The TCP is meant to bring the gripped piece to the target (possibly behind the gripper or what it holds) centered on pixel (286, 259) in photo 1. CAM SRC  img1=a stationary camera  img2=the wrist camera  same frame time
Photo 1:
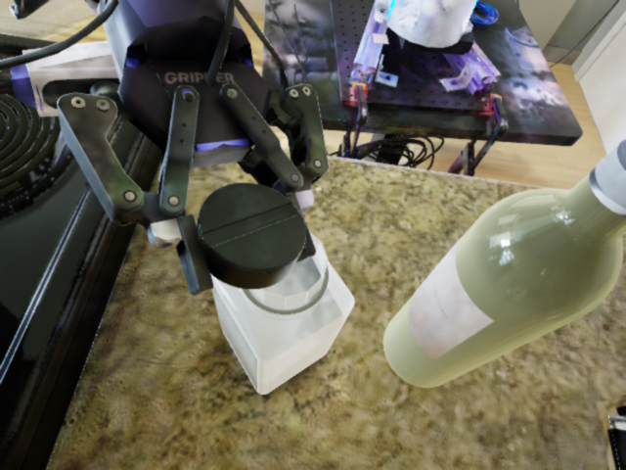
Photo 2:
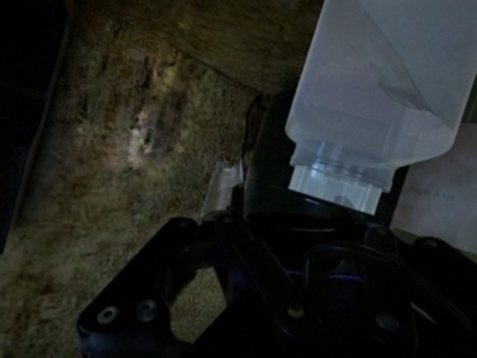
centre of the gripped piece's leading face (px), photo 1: (247, 244)
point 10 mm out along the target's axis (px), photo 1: (287, 250)
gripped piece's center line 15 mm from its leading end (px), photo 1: (253, 227)
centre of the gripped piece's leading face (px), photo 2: (291, 220)
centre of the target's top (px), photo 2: (329, 201)
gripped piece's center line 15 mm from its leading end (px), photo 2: (289, 247)
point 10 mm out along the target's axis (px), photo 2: (323, 217)
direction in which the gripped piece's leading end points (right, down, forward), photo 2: [0.06, -1.00, -0.02]
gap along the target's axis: 16 mm
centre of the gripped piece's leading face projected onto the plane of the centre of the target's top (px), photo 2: (300, 192)
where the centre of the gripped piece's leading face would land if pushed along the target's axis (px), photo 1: (247, 257)

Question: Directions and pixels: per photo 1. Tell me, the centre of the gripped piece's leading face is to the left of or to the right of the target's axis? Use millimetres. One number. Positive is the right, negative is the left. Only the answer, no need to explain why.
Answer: -22

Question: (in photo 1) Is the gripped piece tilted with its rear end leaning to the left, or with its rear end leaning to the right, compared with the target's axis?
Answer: right

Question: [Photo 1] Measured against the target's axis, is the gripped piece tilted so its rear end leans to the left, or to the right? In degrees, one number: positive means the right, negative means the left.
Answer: 12

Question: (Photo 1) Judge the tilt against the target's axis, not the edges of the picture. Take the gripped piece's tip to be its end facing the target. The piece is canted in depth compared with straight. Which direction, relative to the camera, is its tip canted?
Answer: Toward the camera
